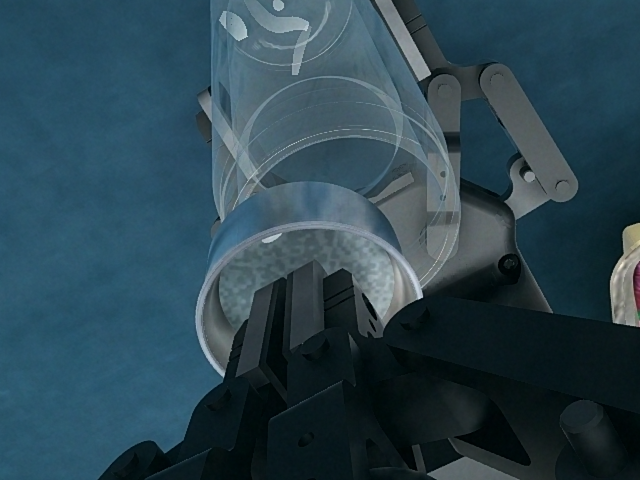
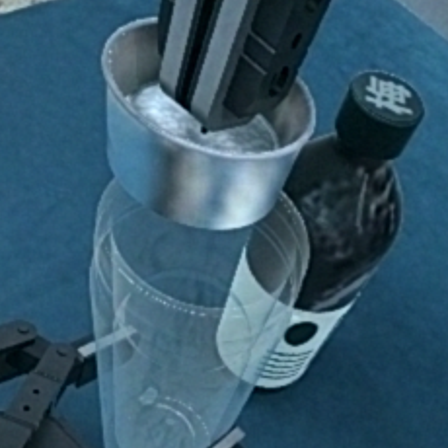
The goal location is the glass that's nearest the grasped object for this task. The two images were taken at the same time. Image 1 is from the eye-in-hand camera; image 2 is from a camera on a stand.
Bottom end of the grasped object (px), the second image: (196, 164)
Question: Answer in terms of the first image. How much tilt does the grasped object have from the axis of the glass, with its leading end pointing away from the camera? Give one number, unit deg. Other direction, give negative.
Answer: +4
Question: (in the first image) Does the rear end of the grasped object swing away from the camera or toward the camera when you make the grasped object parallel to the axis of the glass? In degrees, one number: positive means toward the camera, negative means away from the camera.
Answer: -4
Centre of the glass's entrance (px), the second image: (208, 227)
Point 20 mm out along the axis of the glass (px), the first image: (357, 279)
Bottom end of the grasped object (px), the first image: (304, 266)
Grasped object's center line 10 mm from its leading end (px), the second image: (204, 129)
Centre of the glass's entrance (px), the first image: (345, 231)
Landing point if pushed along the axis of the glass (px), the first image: (300, 240)
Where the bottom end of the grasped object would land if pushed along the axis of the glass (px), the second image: (191, 197)
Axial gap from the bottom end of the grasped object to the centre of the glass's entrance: 11.3 mm
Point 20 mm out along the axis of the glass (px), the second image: (221, 168)
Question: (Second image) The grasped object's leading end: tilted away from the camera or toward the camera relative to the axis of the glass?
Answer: Toward
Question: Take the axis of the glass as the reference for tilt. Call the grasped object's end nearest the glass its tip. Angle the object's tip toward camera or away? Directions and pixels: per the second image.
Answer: away
